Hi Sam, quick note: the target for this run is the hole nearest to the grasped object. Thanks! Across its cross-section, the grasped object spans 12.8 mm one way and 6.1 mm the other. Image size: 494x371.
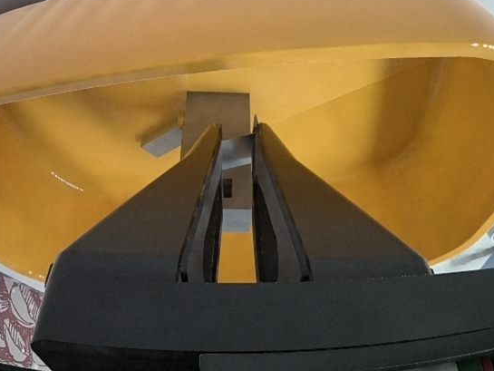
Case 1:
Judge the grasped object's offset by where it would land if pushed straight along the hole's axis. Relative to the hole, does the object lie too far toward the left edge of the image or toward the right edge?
It lies too far toward the right edge.
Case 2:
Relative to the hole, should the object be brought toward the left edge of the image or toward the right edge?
It should be brought toward the left edge.
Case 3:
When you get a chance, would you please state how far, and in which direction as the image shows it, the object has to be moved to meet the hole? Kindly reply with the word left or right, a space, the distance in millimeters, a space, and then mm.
left 8.0 mm
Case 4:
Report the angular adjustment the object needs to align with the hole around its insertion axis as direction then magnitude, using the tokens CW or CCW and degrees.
CW 15
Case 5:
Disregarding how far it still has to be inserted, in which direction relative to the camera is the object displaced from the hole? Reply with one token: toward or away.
away
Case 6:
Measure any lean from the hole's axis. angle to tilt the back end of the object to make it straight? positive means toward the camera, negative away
-15°
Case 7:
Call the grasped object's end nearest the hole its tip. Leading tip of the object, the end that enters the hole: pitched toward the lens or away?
Away
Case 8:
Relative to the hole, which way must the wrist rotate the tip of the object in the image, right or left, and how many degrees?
Left, 2 degrees
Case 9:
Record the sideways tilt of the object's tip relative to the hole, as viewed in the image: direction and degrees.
Right, 2°
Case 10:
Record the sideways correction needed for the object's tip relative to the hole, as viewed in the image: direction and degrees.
Left, 2°
